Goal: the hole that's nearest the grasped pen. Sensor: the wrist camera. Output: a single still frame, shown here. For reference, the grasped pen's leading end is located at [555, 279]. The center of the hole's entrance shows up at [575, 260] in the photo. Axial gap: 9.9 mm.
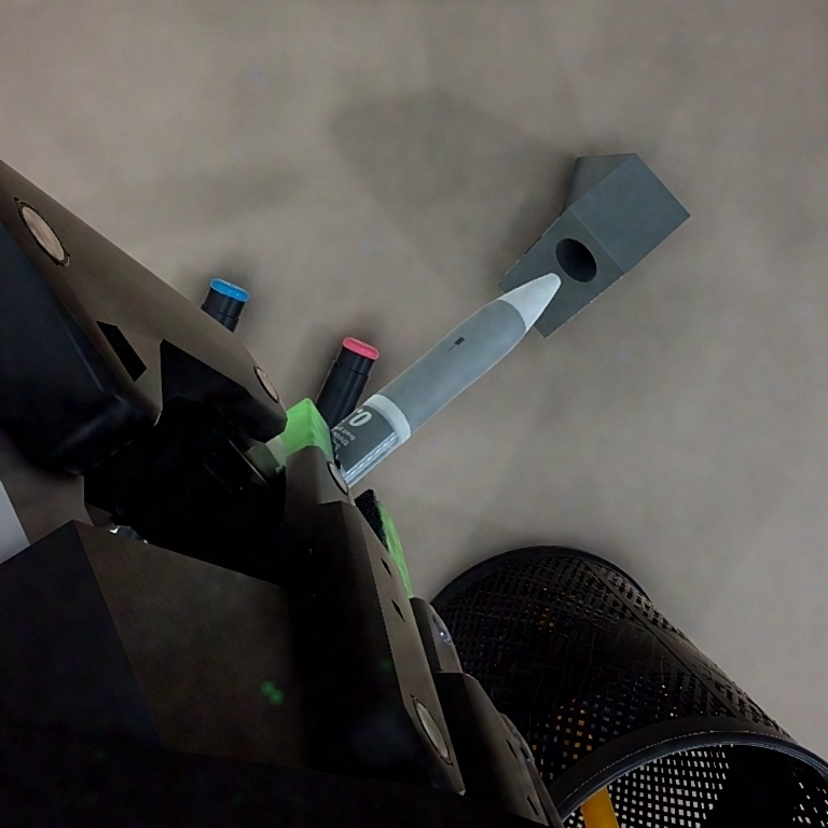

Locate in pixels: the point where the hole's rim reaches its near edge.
[588, 249]

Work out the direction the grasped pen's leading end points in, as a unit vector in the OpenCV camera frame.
[0.69, -0.59, 0.42]

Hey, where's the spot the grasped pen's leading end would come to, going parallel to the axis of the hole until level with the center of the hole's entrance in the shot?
[583, 255]

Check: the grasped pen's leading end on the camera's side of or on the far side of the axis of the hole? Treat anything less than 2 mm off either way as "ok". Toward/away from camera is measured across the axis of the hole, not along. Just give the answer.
camera's side

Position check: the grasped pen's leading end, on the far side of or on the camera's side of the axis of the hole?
camera's side

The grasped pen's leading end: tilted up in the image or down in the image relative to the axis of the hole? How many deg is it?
down, 1°

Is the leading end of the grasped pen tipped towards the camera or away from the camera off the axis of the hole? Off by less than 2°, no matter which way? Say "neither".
neither

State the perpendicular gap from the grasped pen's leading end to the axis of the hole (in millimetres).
3.0 mm
